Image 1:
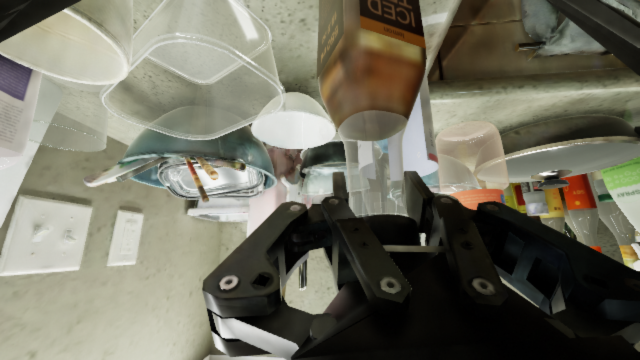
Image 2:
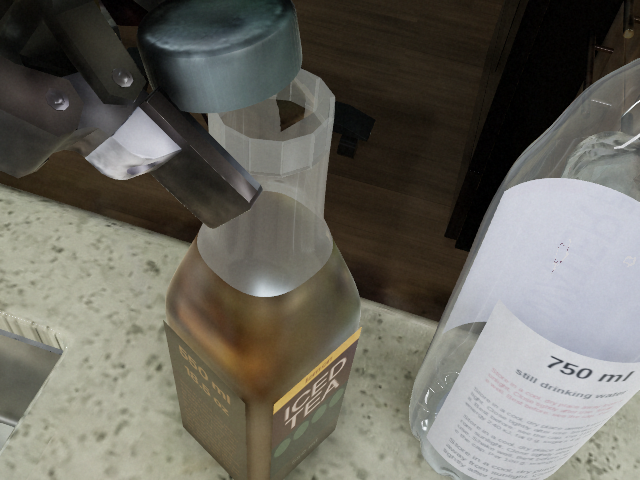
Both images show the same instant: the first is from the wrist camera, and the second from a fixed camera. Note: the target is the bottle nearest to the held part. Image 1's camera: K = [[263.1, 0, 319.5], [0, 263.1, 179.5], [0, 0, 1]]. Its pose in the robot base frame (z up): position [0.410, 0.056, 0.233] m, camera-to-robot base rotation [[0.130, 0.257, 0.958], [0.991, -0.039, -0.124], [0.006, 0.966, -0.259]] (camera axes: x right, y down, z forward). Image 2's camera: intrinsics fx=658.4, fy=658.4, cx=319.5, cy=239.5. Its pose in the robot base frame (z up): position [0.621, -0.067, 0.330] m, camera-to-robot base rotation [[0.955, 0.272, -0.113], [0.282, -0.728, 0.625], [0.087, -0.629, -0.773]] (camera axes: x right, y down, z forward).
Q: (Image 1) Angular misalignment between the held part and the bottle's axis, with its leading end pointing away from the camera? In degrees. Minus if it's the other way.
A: 13
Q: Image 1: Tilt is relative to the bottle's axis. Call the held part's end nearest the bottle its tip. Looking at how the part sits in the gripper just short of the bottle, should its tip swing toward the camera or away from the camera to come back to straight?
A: Its tip should swing 13° toward the camera.
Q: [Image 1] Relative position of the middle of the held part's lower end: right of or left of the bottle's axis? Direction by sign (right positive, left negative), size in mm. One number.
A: 0.5
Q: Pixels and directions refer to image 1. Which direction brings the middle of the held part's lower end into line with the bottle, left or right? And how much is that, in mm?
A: 0.5 mm left
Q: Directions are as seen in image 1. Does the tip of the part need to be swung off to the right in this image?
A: Yes.
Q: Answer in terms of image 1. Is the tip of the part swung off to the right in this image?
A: No.
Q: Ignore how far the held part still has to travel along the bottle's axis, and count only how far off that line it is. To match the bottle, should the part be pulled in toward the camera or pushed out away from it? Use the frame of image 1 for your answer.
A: Pushed out
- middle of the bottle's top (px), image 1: (378, 216)
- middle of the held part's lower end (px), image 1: (379, 227)
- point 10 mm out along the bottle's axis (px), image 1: (379, 233)
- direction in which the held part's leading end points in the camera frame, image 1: [0.00, -0.88, 0.47]
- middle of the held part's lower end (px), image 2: (226, 69)
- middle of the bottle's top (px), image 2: (272, 101)
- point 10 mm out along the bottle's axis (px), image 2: (273, 71)
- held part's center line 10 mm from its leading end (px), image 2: (218, 35)
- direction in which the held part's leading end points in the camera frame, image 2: [0.12, 0.69, 0.71]
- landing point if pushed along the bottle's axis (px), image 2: (227, 91)
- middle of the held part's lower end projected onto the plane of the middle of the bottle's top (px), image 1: (378, 214)
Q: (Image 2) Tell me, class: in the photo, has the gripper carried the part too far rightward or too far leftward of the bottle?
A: It has carried it too far leftward.
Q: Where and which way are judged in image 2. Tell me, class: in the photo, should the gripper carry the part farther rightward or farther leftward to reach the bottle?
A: It should carry it farther rightward.
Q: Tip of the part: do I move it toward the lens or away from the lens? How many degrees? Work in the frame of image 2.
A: Away from the lens, 6°
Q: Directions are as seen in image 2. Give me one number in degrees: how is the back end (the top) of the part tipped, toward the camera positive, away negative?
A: -6°
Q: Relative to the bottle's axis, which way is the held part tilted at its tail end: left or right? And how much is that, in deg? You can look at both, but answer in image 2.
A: 12 degrees left
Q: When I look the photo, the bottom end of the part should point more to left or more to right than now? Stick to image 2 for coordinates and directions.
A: left
